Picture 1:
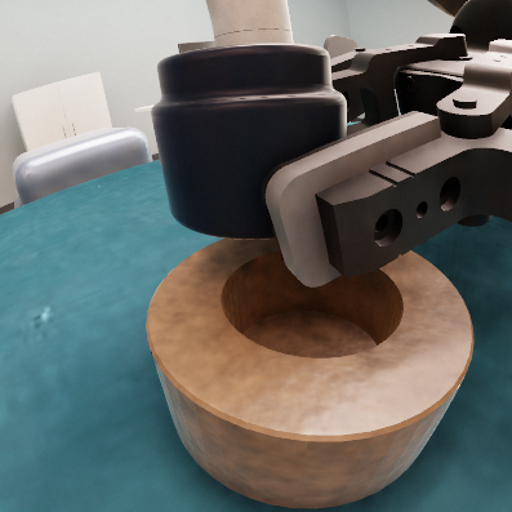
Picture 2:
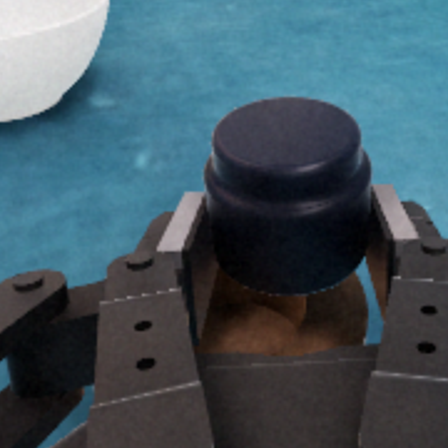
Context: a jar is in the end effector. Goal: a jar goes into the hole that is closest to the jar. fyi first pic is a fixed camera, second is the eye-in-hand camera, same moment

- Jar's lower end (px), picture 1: (256, 204)
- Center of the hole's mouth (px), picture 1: (312, 291)
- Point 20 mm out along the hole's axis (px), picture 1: (315, 204)
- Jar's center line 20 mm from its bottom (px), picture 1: (249, 118)
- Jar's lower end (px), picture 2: (291, 243)
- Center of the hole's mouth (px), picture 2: (229, 304)
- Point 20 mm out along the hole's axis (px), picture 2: (224, 246)
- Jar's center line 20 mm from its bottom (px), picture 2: (288, 180)
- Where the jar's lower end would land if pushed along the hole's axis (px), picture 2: (291, 287)
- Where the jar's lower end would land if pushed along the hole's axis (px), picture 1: (260, 263)
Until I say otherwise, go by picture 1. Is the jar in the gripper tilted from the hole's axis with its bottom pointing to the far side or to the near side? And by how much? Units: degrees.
1 degree to the far side
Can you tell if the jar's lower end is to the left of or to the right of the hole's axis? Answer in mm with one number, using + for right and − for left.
-12.4
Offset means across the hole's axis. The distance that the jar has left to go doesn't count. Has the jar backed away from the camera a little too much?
Yes
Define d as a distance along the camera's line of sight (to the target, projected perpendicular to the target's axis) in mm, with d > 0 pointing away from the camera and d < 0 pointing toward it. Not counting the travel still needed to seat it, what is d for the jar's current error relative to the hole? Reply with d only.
12.4
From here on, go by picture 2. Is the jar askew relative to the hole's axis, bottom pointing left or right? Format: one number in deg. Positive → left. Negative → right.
-1
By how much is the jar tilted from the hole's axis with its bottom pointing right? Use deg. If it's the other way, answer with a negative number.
+1
